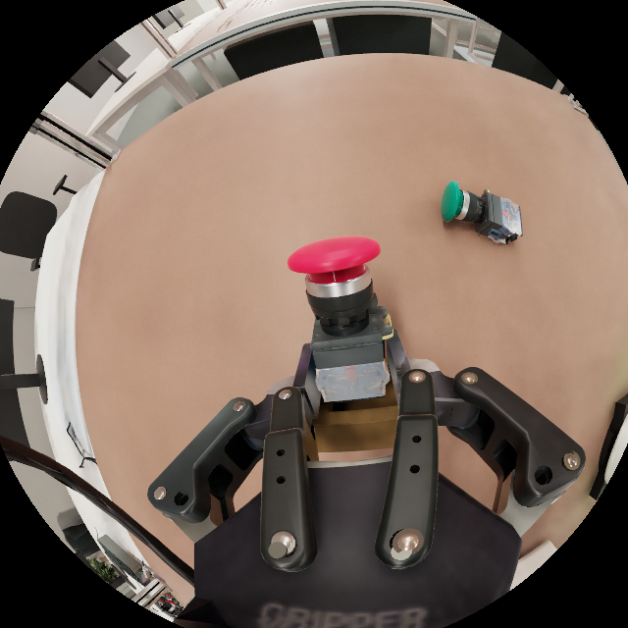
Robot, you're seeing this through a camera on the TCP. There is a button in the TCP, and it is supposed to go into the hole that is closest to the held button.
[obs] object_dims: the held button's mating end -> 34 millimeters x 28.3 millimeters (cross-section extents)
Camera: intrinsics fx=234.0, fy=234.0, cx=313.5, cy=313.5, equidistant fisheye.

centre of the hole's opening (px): [363, 386]
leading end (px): [353, 383]
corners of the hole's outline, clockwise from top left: [331, 370], [392, 364], [401, 404], [328, 412]
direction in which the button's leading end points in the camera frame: [0.20, 0.87, 0.45]
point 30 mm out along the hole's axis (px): [358, 344]
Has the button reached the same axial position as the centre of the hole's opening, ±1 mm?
yes
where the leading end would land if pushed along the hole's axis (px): [353, 384]
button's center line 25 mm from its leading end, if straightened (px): [348, 350]
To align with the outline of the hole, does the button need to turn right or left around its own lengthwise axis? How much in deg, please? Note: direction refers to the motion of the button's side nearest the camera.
2° left
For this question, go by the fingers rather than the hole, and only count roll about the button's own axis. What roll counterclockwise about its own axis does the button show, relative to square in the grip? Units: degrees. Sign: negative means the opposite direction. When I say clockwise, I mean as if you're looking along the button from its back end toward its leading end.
1
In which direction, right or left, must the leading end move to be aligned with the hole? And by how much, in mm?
5 mm right
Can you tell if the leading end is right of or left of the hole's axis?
left
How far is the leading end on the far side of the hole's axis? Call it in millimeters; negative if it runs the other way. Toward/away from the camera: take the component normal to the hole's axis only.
3
